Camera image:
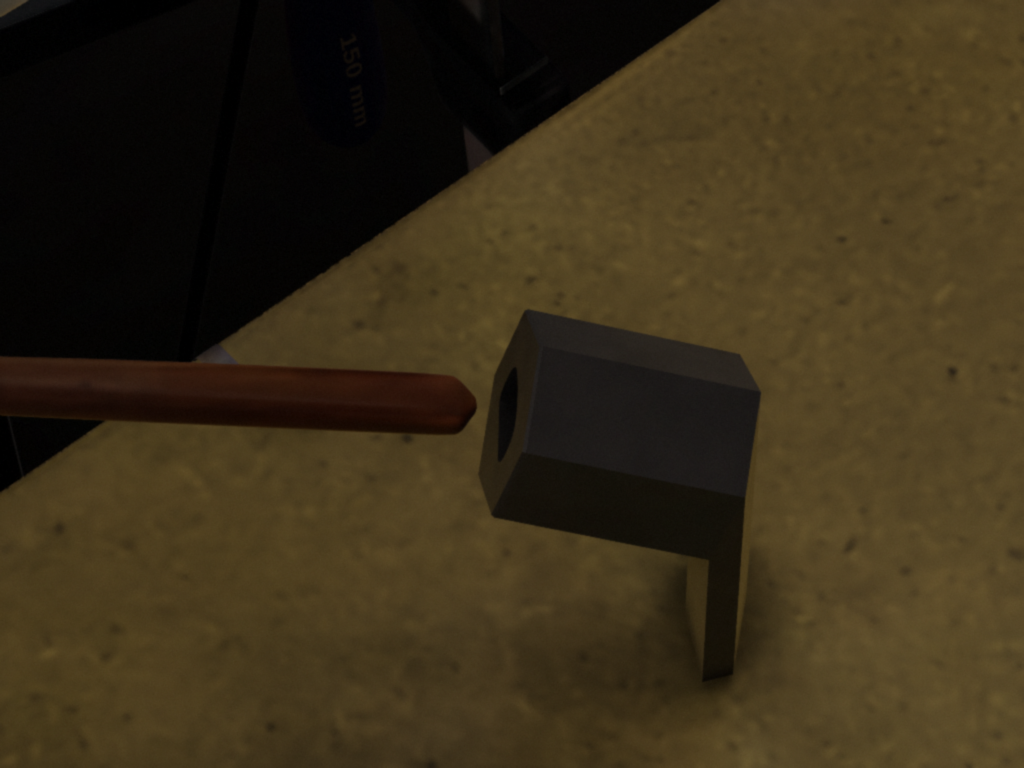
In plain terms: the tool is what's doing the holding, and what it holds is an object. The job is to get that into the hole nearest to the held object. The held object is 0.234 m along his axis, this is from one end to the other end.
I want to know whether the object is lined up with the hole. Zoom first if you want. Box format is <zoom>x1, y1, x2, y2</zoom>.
<zoom>220, 280, 550, 610</zoom>
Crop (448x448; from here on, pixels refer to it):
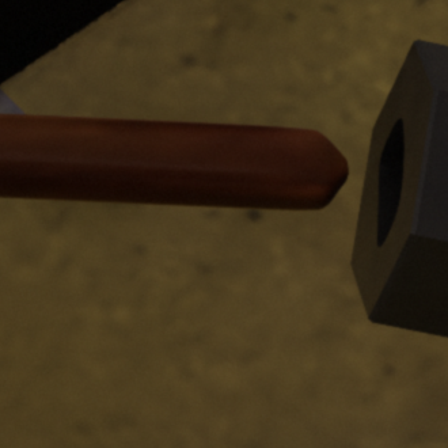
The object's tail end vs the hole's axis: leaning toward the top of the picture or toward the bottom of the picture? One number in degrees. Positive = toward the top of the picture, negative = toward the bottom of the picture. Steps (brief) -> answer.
Leading end at [346, 170]
30 mm back along its center line: [119, 160]
If it were straight, that would be at [122, 124]
The difference has a component of 35.6 px toward the bottom of the picture
At about 7.82 px/mm, that's 35.6 / 7.82 = 4.6 mm
Its tail end leans asin(4.6 / 30) = 9° that way, so its leading end points toward the top of the picture
Answer: -9
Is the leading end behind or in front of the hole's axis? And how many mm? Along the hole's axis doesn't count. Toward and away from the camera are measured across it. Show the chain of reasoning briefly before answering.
Leading end at [346, 170], hole at [391, 179]
Gap along the axis ≈ 5.9 mm
Pushed straight in, it lands at [390, 179]
Its miss has a component of 0.2 px away from the viewer
Scale that way ≈ 1.65 px/mm
Offset = 0.2 / 1.65 = 0.1 mm
Answer: behind, 0.1 mm
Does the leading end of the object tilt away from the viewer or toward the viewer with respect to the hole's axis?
away
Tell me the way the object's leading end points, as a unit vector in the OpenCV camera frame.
[0.96, 0.05, 0.26]
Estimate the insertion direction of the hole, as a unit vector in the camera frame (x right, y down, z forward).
[0.96, 0.20, 0.21]
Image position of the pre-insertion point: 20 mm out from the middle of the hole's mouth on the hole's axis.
[242, 148]
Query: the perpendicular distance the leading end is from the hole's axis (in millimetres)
0.1 mm
